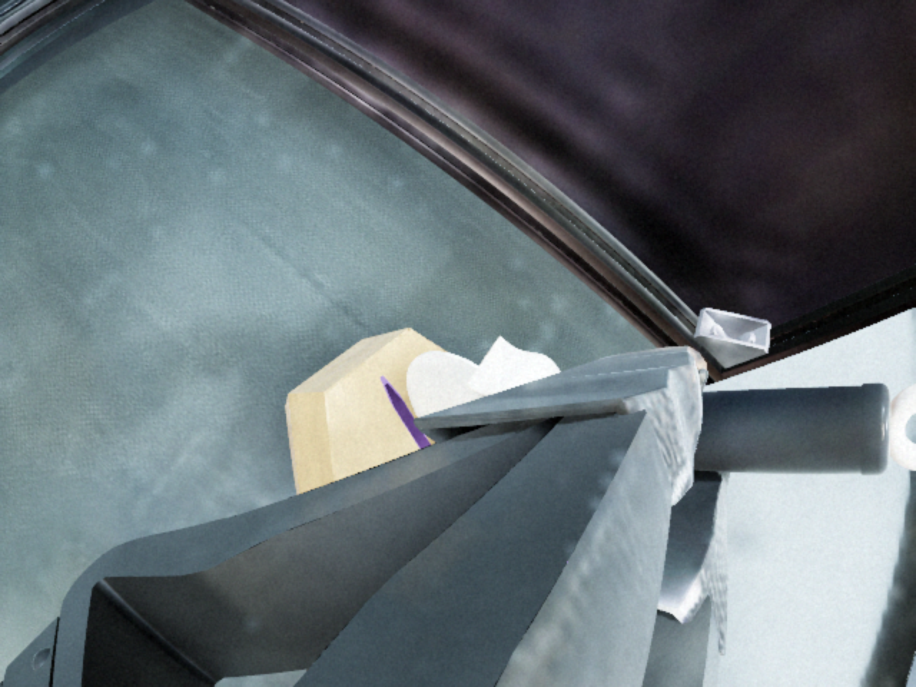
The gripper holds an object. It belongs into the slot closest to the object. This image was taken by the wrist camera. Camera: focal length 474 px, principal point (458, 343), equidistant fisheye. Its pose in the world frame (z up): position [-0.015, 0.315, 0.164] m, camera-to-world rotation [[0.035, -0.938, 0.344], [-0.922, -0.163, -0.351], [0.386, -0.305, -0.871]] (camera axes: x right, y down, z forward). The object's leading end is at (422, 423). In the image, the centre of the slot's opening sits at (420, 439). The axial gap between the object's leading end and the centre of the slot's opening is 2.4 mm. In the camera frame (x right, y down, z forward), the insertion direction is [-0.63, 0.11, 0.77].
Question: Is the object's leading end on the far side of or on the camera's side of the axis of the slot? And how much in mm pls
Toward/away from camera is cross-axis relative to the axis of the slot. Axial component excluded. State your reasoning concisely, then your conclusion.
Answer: Leading end at (422, 423), slot at (420, 439)
Gap along the axis ≈ 2.4 mm
Pushed straight in, it lands at (417, 423)
Its miss has a component of 4.2 px towards the camera
Scale that way ≈ 3.03 px/mm
Offset = 4.2 / 3.03 = 1.4 mm
Answer: 1.4 mm to the camera's side
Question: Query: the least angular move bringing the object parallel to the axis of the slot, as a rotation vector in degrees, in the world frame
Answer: [1, 1, 1]
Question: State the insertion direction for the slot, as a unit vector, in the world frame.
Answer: [0.14, 0.29, -0.95]
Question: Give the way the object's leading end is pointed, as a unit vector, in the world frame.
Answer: [0.17, 0.28, -0.95]
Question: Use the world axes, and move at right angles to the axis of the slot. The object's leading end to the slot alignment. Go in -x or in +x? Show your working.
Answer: Move down in the image ≈ 4.3 mm, along [-0.99, -0.03, -0.16]
Move away from the camera ≈ 1.4 mm, along [0.08, -0.96, -0.28]
x: 4.3 × -0.99 + 1.4 × 0.08 = -4.1 mm
Answer: -x
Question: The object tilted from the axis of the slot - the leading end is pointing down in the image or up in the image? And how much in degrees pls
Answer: 1 degree up
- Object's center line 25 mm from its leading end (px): (484, 428)
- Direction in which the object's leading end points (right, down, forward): [-0.62, 0.08, 0.78]
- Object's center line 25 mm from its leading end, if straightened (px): (485, 426)
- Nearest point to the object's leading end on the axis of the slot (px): (425, 439)
